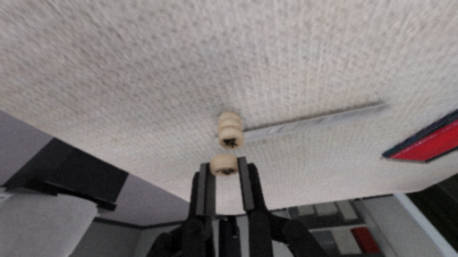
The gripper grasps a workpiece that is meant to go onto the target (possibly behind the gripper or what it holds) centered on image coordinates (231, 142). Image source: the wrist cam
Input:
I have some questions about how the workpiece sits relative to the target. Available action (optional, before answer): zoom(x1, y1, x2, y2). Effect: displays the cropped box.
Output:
zoom(180, 100, 280, 200)
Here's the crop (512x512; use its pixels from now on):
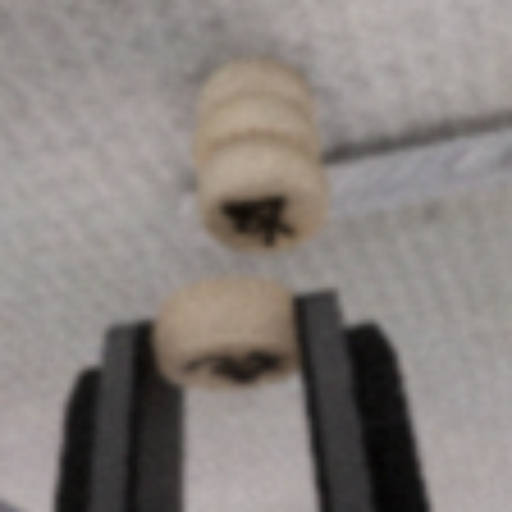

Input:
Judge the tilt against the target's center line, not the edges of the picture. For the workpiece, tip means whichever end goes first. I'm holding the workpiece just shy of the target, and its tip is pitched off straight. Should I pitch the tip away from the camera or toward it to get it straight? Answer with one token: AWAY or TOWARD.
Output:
AWAY

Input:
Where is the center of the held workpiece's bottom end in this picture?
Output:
(229, 304)

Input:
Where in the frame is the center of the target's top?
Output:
(264, 220)

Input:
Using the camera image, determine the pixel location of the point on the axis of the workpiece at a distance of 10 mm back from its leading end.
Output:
(233, 362)

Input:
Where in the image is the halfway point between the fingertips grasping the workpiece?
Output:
(235, 370)

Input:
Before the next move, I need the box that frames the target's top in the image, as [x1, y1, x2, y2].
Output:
[201, 178, 329, 256]

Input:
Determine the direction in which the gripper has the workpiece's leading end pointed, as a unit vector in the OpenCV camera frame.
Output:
[-0.07, -0.80, 0.59]

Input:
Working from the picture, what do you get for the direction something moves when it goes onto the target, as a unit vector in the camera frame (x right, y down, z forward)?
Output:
[-0.04, -0.72, 0.69]

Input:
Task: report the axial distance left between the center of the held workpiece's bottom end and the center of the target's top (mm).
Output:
16 mm

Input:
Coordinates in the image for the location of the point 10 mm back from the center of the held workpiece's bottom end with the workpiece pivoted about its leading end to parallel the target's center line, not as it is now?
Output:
(231, 359)

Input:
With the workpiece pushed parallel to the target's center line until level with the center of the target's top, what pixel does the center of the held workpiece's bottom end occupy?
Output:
(227, 226)
